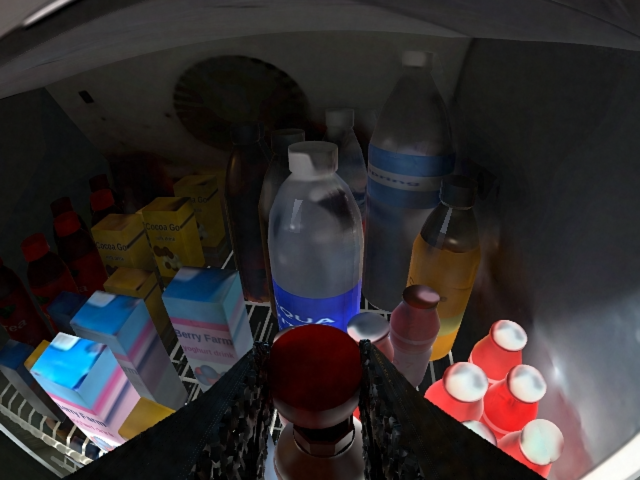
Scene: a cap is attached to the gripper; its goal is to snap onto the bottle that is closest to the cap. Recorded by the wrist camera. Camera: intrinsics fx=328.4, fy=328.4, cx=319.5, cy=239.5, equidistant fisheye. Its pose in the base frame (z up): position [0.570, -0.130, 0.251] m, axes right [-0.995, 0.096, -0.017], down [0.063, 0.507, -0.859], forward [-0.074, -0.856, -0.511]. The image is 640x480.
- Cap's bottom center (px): x=316, y=384
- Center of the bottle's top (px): x=323, y=418
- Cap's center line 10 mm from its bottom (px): x=315, y=371
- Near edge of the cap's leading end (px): x=317, y=429
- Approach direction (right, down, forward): [0.02, 0.86, 0.51]
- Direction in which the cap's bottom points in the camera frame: [0.01, 0.74, 0.68]
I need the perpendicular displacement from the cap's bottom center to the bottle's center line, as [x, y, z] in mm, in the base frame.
[-2.3, -1.7, 0.0]
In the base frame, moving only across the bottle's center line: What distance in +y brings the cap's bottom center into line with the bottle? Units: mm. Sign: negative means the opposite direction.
-2
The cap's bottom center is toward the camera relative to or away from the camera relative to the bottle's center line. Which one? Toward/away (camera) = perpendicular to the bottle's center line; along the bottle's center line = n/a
Toward
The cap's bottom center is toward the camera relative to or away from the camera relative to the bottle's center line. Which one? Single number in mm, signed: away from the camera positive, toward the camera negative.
-2
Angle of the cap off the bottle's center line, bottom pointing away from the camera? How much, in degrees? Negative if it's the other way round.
11.8
